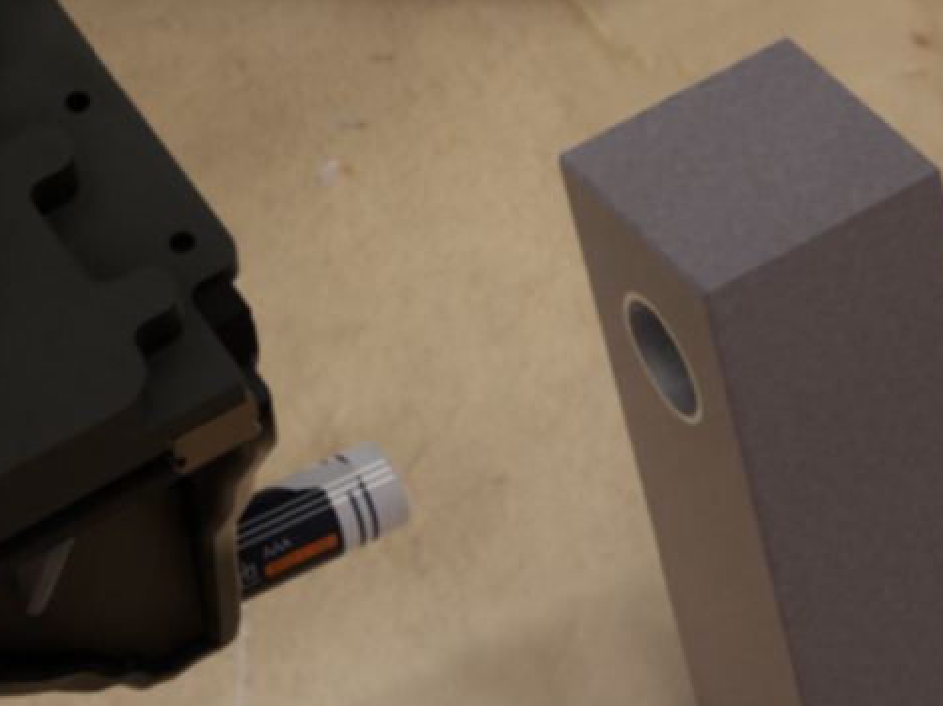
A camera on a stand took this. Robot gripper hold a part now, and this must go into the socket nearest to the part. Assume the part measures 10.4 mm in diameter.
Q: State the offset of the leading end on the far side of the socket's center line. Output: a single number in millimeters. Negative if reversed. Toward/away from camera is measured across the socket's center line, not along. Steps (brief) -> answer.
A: Leading end at x=389, y=482, socket at x=662, y=358
Gap along the axis ≈ 32.4 mm
Pushed straight in, it lands at x=637, y=350
Its miss has a component of 18.2 px farther from the camera
Scale that way ≈ 2.54 px/mm
Offset = 18.2 / 2.54 = 7.2 mm
=> 7.2
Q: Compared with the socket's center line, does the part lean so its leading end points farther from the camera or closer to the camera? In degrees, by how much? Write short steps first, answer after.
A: If it were straight, the part would be seen about 76° from end-on
It's seen about 72° from end-on
Its rear end leans 76 - 72 = 4° closer to the camera, so its leading end points farther from the camera
=> 4° farther
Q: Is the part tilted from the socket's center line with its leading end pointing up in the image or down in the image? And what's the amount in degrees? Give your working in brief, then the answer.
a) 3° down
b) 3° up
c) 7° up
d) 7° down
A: Leading end at x=389, y=482
10 mm back along its center line: x=310, y=518
If it were straight, that would be at x=311, y=524
The difference has a component of 5.1 px up in the image
At about 9.08 px/mm, that's 5.1 / 9.08 = 0.6 mm
Its rear end leans asin(0.6 / 10) = 3° that way, so its leading end points down in the image
=> a
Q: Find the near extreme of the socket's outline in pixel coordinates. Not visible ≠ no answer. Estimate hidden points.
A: x=679, y=349
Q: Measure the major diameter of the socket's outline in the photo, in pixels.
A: 130
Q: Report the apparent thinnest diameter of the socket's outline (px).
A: 37
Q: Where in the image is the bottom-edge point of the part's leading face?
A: x=409, y=525
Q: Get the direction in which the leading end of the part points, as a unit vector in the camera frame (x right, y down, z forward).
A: [0.85, -0.38, 0.35]
